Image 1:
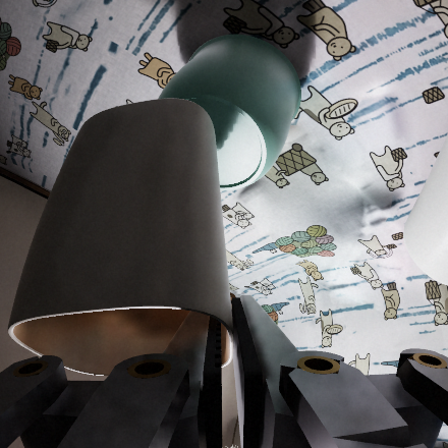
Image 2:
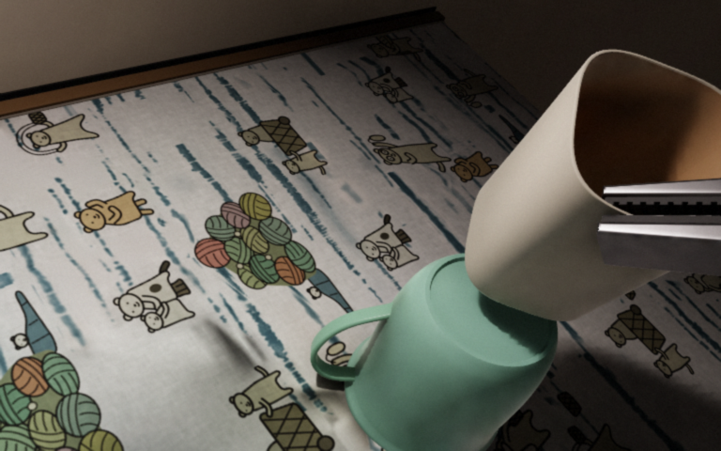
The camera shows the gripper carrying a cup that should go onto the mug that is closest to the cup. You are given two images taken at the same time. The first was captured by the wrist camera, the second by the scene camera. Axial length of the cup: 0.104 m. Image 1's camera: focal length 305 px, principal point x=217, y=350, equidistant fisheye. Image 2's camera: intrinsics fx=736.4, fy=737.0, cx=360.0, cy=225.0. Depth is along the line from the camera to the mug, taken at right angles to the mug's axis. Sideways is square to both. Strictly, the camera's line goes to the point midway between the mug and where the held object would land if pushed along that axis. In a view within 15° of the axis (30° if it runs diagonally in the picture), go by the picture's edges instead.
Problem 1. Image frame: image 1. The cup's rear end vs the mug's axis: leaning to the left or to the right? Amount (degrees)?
Right, 15°

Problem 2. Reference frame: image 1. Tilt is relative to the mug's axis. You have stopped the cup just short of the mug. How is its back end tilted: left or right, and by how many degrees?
Right, 15°

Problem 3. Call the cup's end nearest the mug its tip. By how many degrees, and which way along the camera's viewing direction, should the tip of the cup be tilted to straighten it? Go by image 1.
9° toward the camera

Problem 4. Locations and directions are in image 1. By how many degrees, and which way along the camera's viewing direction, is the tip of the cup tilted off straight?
9° away from the camera
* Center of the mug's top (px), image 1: x=207, y=147
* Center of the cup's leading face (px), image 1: x=150, y=154
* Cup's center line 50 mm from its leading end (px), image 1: x=139, y=225
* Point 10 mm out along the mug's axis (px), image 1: x=202, y=157
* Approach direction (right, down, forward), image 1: [0.27, -0.92, 0.27]
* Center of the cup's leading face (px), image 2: x=531, y=249
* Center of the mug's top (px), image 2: x=492, y=306
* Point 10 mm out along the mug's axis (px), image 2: x=501, y=294
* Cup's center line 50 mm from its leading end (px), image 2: x=585, y=205
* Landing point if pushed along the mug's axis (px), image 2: x=510, y=277
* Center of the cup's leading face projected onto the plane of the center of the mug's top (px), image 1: x=166, y=131
